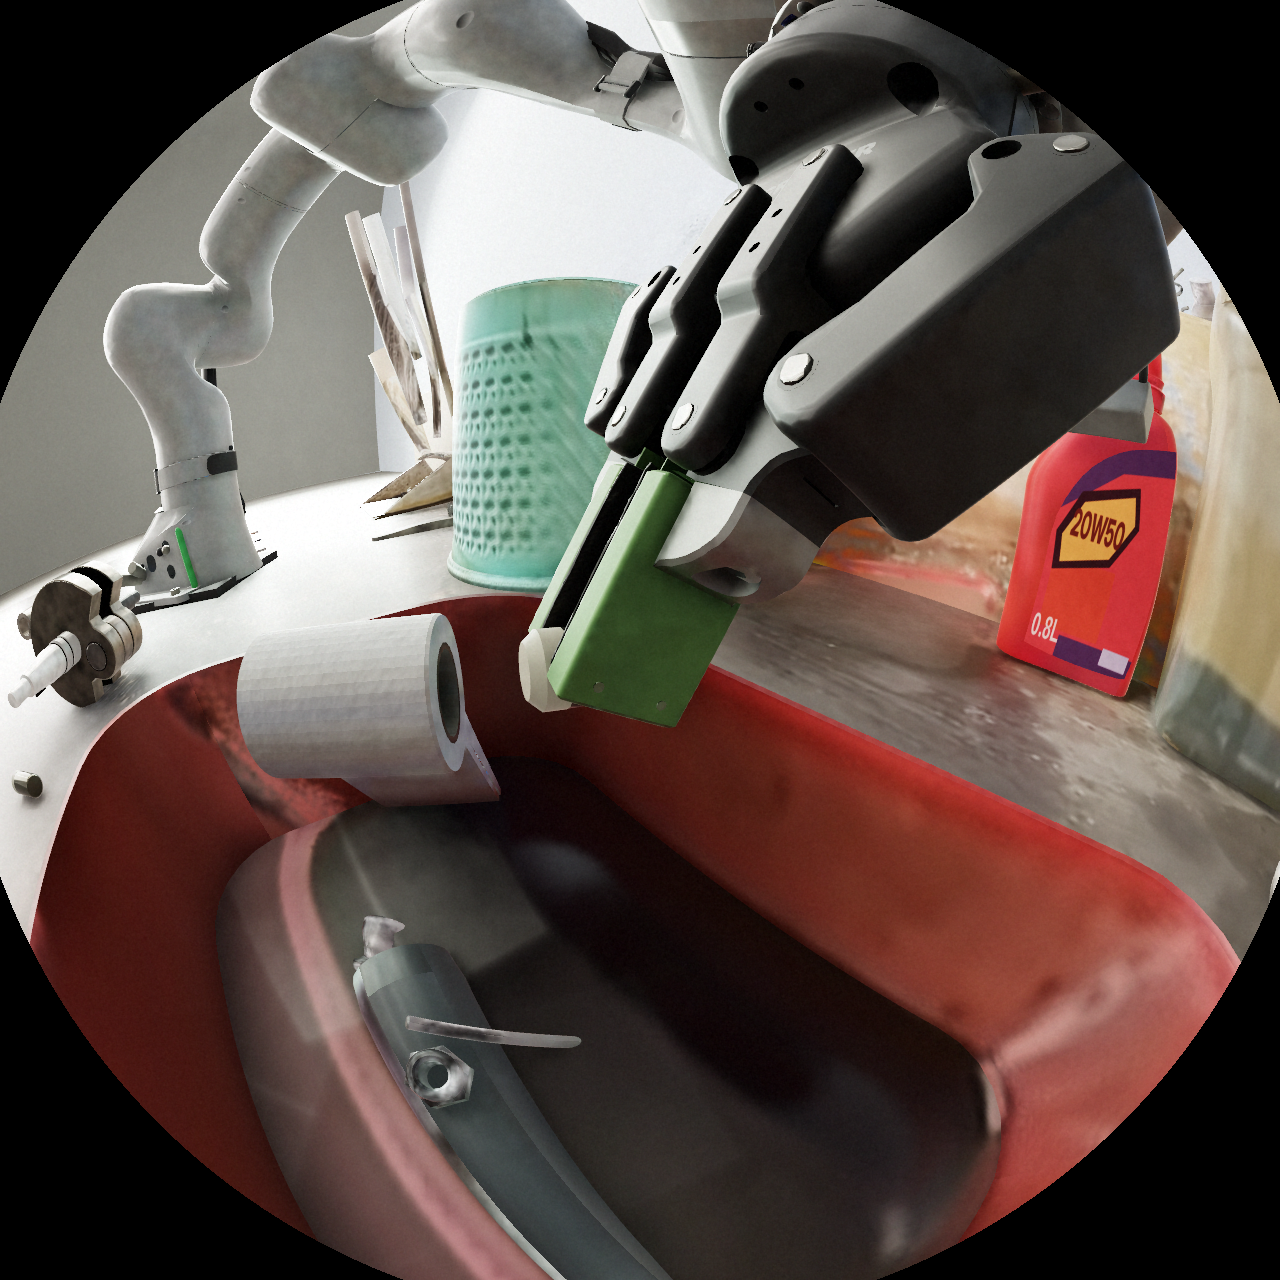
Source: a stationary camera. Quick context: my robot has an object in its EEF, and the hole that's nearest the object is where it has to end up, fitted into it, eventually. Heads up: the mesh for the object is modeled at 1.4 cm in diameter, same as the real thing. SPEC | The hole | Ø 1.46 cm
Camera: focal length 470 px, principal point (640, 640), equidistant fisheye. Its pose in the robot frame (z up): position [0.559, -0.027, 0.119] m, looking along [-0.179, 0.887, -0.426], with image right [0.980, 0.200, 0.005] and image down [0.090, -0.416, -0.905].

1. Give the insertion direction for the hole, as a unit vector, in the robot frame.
[-0.92, -0.40, 0.00]

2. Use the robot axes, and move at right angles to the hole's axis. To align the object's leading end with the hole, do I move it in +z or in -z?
-z

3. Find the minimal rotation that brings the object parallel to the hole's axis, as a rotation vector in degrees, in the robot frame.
[2, -5, -12]

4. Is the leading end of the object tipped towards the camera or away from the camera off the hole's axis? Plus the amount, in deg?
13.0 degrees towards

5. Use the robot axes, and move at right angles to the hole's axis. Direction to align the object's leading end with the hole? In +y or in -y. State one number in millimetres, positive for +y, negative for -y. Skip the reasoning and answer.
-1.4

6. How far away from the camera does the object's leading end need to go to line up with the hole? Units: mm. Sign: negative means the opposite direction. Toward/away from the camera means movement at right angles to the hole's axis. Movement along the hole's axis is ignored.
-0.5
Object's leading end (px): (524, 671)
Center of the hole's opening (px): (449, 692)
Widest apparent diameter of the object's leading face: 75 px
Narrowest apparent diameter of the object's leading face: 13 px
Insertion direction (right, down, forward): [-0.98, 0.08, -0.19]
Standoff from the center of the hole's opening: 13.1 mm
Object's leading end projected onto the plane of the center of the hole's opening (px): (448, 678)
